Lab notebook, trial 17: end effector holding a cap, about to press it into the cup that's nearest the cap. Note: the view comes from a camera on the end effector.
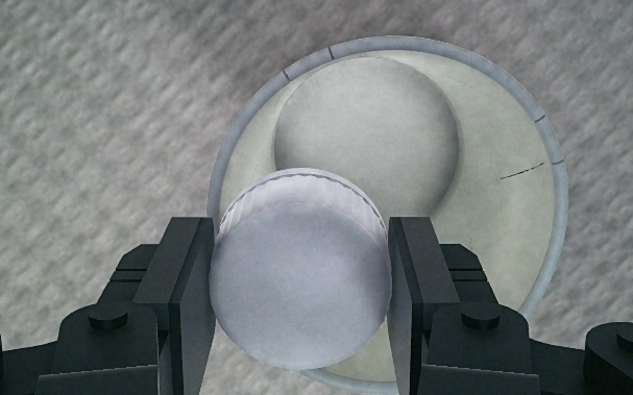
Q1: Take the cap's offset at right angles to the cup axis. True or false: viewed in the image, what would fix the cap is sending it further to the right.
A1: True

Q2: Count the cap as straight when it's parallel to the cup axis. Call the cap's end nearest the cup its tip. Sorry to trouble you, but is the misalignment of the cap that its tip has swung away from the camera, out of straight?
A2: No
